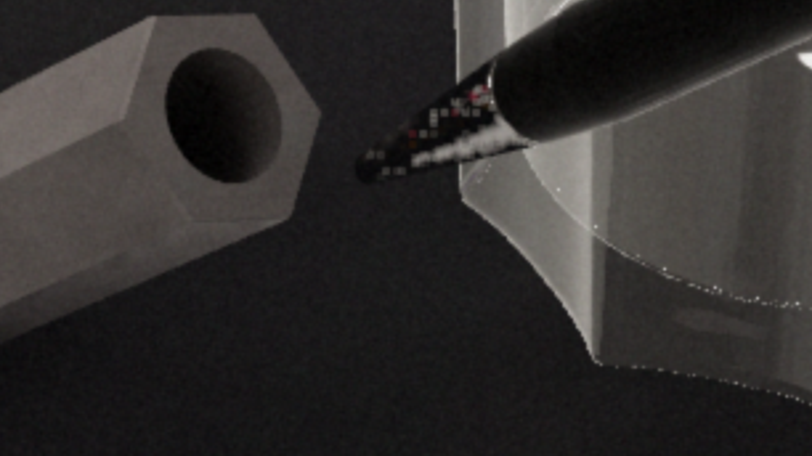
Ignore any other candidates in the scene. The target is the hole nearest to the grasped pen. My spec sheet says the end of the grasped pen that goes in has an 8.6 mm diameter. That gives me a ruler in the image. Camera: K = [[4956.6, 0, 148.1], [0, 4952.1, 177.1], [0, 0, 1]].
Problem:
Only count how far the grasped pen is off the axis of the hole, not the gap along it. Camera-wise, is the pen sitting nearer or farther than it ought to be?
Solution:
nearer

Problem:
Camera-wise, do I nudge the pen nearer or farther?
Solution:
farther

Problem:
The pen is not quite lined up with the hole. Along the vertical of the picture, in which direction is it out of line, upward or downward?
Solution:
Downward

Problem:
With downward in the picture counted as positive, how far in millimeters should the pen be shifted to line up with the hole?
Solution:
-7.9 mm

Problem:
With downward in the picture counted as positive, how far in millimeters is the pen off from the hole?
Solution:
+7.9 mm
